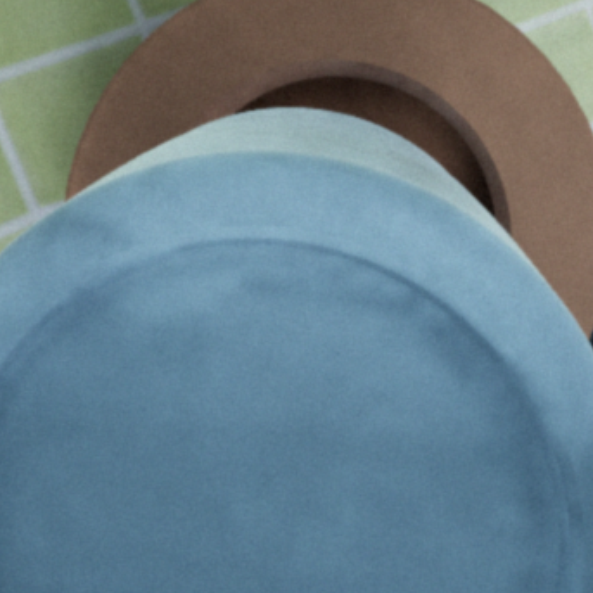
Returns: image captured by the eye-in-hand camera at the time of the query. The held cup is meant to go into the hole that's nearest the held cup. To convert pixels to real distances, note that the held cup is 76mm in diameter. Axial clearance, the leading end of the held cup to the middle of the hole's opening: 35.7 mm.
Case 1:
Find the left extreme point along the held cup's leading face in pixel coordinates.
x=71, y=327
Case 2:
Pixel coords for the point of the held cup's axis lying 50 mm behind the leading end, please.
x=273, y=414
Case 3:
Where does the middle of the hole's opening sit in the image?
x=325, y=240
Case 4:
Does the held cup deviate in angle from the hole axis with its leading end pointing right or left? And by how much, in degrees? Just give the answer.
left, 5°
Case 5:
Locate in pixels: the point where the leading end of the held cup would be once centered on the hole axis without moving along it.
x=309, y=251
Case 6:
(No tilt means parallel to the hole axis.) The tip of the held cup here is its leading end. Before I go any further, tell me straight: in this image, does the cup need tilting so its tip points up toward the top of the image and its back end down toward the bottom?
No
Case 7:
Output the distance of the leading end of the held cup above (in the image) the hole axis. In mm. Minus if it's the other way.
-13.3
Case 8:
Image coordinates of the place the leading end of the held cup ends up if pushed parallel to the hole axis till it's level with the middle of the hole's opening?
x=308, y=302
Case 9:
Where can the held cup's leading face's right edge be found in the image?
x=511, y=329
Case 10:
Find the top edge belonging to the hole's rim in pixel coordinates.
x=325, y=58
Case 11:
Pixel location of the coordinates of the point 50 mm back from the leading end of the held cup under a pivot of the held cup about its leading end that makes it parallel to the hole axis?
x=234, y=399
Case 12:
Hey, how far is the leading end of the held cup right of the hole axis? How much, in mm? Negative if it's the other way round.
-3.6
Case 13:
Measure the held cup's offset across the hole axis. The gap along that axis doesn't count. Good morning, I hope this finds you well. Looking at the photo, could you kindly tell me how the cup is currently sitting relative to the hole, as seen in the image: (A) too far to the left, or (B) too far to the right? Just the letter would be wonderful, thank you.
A
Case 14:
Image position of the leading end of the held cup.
x=288, y=328
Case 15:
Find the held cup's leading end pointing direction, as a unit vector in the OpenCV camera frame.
[0.05, -0.07, 1.00]
